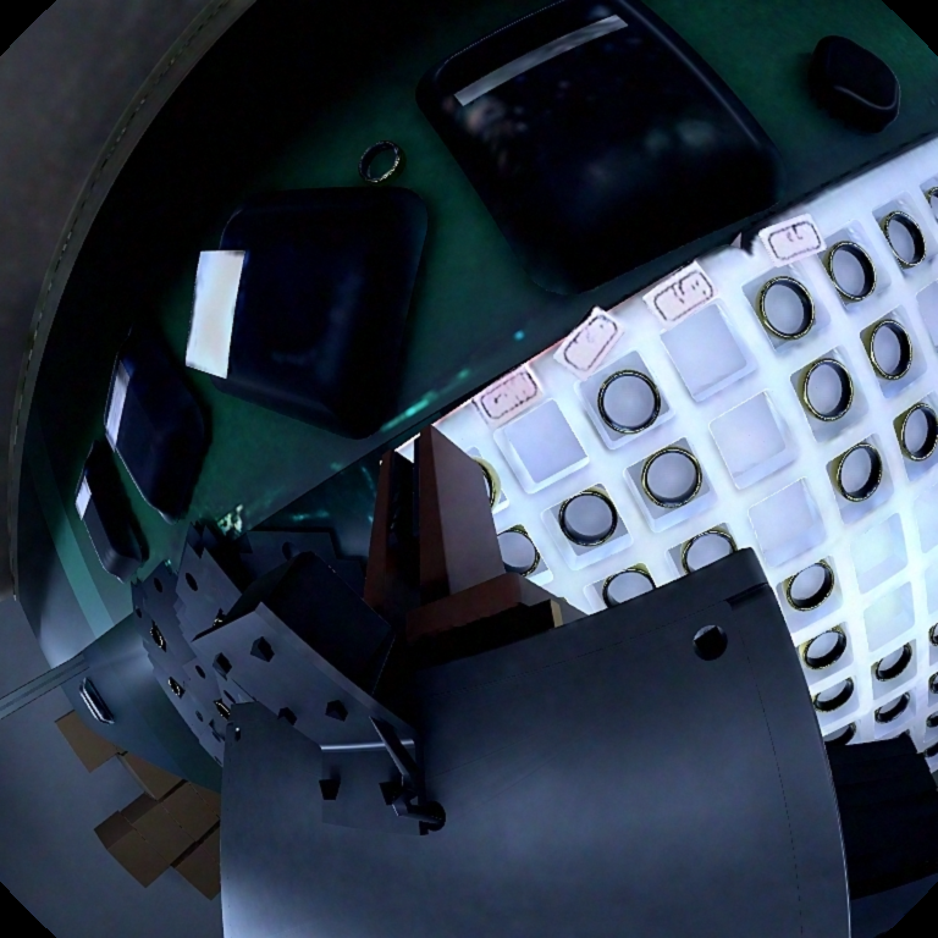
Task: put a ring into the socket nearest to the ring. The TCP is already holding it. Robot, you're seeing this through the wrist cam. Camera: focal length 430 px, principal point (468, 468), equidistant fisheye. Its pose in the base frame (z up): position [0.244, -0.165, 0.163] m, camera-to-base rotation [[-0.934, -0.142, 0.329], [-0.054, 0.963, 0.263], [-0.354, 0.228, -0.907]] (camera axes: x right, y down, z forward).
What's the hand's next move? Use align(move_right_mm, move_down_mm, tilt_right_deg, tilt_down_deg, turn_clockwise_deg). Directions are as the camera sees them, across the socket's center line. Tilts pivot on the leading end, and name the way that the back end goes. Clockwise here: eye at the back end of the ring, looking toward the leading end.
align(-7.9, 6.0, 2, 4, 0)
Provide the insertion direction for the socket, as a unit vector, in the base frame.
[0.00, 0.00, -1.00]
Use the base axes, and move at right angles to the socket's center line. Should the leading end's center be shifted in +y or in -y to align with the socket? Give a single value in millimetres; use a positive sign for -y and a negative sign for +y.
-6.5
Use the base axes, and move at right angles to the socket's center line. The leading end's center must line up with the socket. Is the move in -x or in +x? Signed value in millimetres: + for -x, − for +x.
-7.5
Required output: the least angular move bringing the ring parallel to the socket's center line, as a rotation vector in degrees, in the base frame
[-4, -2, 0]
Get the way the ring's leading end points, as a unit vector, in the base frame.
[-0.04, 0.08, -1.00]
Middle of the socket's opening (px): (465, 489)
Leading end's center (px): (471, 486)
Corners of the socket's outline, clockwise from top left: (422, 476), (474, 444), (510, 504), (456, 532)
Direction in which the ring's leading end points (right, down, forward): [0.38, -0.15, 0.91]
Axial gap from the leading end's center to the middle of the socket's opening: 14.3 mm
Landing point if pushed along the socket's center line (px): (483, 477)
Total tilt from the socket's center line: 5 deg
